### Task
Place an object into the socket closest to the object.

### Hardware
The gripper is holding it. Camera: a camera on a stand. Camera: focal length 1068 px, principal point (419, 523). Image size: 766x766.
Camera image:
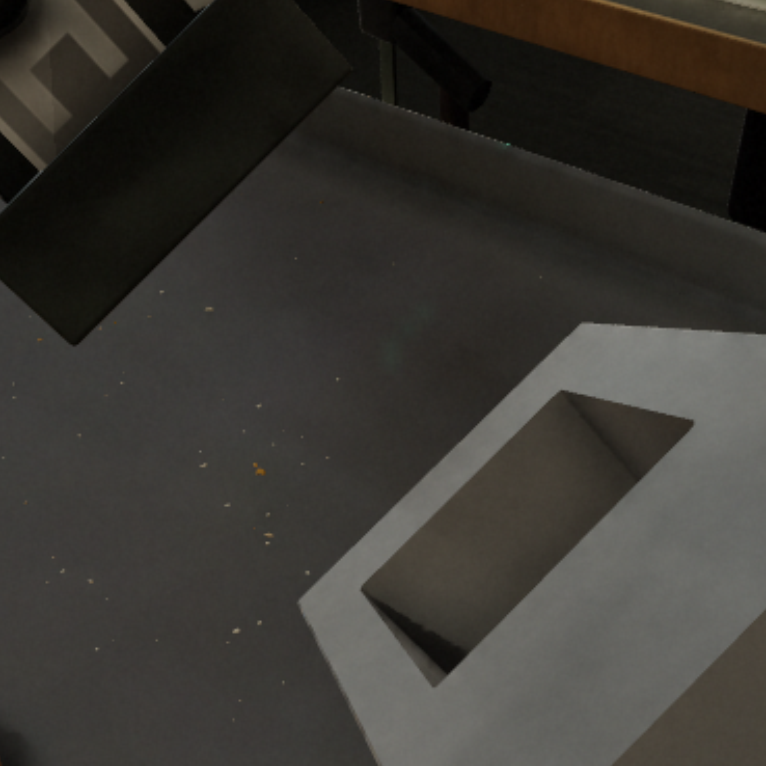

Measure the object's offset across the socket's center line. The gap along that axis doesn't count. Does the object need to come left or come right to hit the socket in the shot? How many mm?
Right, 2.5 mm
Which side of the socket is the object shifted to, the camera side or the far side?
The far side, 1.7 mm.
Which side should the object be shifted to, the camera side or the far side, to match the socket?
The camera side, 1.7 mm.
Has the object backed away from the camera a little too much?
Yes
